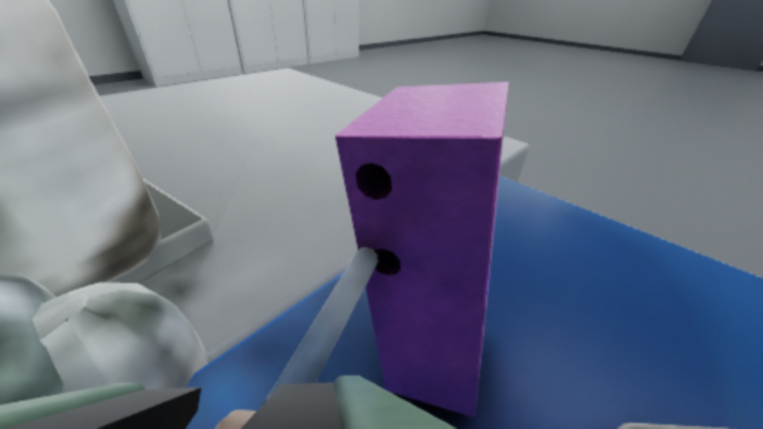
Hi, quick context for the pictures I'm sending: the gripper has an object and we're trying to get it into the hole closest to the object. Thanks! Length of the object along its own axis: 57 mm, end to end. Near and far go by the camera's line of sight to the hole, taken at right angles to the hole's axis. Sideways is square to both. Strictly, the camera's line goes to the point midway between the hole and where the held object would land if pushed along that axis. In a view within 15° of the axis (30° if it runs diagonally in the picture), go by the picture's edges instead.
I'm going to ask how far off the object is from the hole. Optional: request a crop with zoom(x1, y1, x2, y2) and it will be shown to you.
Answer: zoom(260, 170, 430, 340)
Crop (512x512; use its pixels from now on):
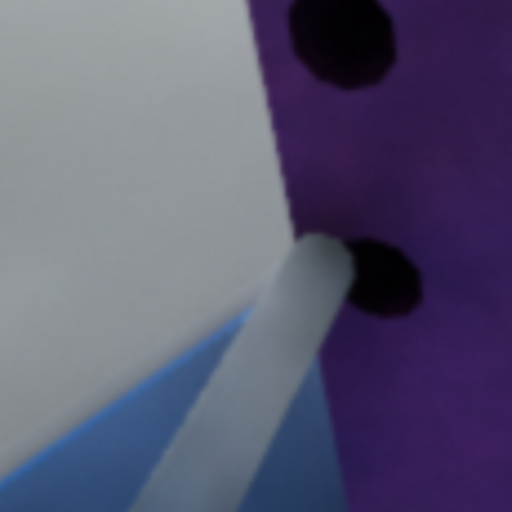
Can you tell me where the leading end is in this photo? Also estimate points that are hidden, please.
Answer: (326, 255)
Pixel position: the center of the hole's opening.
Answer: (376, 279)
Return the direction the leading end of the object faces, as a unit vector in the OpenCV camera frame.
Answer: [0.33, -0.57, 0.76]
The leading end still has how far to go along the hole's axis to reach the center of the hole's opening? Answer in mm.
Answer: 1 mm
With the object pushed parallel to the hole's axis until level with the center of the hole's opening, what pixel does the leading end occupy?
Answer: (331, 245)
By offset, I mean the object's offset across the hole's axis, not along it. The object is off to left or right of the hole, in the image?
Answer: Left
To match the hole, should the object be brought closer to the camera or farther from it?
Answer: Farther
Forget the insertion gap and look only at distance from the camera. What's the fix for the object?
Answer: Move it away from the camera.
